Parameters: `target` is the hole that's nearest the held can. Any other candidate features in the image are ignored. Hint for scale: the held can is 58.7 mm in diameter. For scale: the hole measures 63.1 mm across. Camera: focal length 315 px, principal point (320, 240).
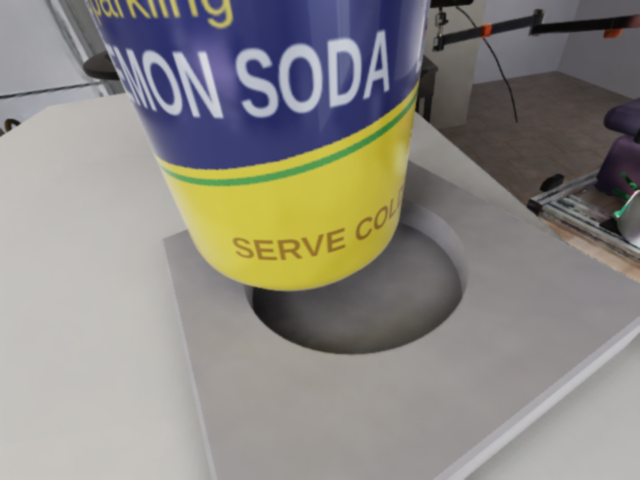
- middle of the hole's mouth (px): (350, 253)
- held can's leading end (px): (298, 227)
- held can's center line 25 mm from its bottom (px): (288, 152)
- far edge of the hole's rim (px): (336, 194)
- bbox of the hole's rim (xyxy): [242, 193, 468, 354]
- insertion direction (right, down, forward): [0.12, 0.75, 0.65]
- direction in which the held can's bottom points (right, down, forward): [0.06, 0.74, 0.68]
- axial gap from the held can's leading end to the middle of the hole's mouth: 4.3 mm
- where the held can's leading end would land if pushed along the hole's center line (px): (300, 237)
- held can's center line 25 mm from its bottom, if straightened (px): (282, 151)
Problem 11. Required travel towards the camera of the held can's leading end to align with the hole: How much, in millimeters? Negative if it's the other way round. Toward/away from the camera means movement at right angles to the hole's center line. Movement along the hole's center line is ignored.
10.3
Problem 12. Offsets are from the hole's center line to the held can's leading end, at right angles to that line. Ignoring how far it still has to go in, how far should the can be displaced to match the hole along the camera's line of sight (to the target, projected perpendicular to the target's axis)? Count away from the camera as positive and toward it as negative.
-10.3 mm
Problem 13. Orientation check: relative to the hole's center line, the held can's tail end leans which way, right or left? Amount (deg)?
3.7° right
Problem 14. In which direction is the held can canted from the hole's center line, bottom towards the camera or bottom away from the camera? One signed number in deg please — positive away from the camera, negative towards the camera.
1.9
